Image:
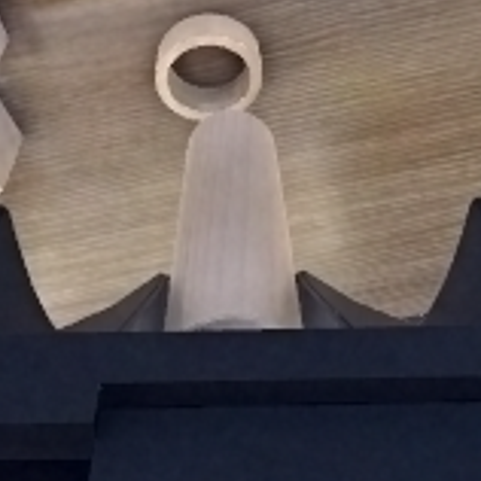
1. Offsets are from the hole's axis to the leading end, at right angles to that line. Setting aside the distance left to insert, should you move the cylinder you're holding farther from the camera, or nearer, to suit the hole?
Nearer
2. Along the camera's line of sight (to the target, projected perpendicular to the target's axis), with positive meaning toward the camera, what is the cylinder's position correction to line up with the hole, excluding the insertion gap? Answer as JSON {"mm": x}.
{"mm": 4.3}
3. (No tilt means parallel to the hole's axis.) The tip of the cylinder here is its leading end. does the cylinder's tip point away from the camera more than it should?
yes
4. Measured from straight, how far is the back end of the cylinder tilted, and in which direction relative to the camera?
17.4°, toward the camera
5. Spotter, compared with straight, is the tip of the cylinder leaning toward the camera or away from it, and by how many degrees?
Away from the camera, 17.4°
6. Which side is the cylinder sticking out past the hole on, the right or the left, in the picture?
right
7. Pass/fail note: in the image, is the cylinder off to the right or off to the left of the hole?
Off to the right
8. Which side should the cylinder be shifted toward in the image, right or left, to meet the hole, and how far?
Left, 7.6 mm
